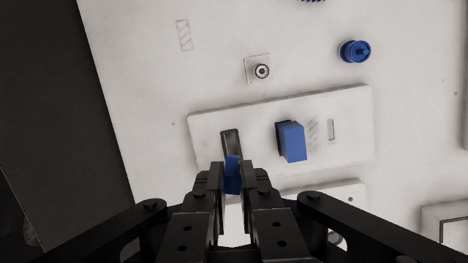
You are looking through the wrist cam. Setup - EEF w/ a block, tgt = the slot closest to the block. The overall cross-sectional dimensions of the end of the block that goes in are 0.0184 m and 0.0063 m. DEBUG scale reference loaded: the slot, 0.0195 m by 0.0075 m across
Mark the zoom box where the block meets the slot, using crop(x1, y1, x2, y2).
crop(180, 110, 280, 210)
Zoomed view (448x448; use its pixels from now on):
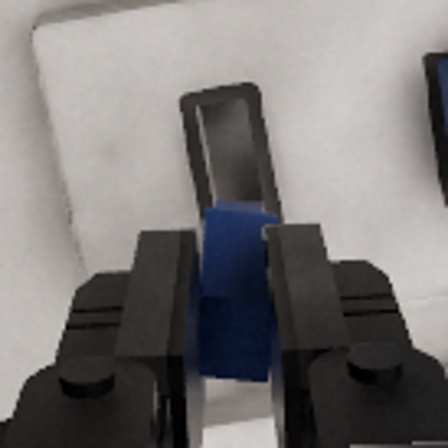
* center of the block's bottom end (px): (232, 267)
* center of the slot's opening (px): (231, 166)
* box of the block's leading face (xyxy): [201, 198, 263, 335]
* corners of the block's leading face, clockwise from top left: (215, 198), (263, 203), (248, 335), (201, 330)
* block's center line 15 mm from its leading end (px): (233, 305)
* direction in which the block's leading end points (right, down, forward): [-0.02, -0.18, 0.98]
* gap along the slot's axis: 17 mm
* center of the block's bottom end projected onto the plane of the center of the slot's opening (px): (231, 222)
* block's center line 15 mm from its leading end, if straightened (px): (233, 315)
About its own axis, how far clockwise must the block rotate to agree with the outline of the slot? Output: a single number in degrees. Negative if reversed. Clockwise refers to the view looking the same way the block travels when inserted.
-16
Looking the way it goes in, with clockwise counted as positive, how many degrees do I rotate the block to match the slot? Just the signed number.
-16
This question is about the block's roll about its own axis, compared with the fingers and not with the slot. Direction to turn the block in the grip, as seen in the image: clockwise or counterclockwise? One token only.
counterclockwise
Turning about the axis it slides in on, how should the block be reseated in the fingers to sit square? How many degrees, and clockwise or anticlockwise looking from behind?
9 degrees anticlockwise
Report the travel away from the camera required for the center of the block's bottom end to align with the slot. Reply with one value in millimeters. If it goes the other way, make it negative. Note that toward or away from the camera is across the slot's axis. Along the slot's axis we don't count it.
-8
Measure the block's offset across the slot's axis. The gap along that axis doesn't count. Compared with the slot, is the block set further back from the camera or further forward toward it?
Further back
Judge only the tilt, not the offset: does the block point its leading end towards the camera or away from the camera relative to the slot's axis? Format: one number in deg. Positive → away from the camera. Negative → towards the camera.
5
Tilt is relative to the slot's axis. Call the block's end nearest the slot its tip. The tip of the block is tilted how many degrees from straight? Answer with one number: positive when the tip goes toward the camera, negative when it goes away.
-5°
